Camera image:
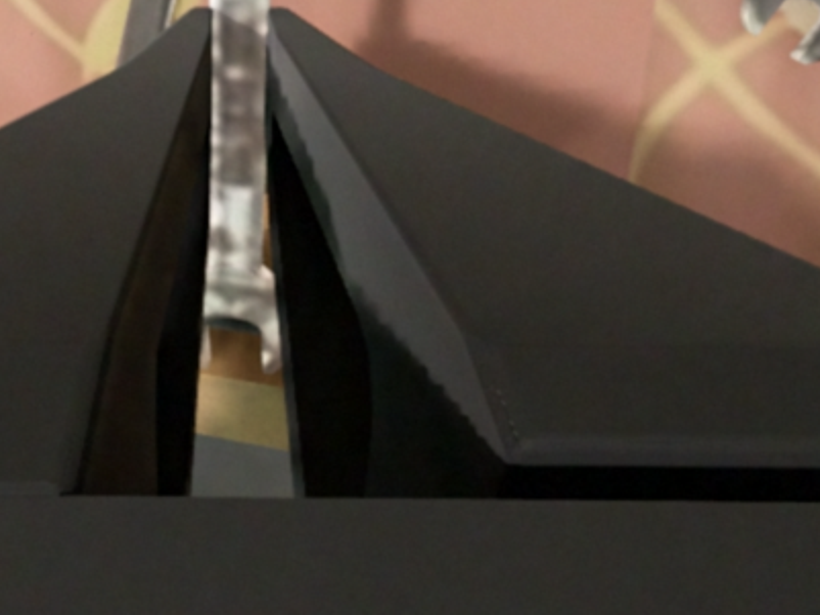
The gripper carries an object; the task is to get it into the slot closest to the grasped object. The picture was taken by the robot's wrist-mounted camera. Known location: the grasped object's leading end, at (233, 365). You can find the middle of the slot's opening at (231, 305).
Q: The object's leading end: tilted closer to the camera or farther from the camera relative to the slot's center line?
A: Closer
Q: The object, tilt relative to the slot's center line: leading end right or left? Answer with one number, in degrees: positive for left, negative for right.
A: 8
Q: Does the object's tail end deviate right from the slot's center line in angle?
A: Yes
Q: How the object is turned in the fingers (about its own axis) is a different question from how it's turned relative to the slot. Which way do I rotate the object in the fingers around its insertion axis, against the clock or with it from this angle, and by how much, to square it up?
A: Against the clock, 6°
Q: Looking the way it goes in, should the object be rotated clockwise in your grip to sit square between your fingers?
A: No
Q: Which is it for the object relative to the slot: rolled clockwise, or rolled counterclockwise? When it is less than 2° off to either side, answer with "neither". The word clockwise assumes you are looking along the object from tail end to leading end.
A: Counterclockwise
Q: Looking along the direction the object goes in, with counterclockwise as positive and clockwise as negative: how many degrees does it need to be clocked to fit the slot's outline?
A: -7°
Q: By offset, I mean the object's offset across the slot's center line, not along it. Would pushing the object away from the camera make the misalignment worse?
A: No
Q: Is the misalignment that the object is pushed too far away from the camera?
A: No
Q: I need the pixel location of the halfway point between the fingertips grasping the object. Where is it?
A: (238, 48)
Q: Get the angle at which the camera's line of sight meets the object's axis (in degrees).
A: 38
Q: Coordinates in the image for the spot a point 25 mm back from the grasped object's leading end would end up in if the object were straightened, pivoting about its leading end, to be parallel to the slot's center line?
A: (218, 267)
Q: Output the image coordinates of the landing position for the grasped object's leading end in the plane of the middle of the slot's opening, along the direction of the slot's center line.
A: (235, 377)
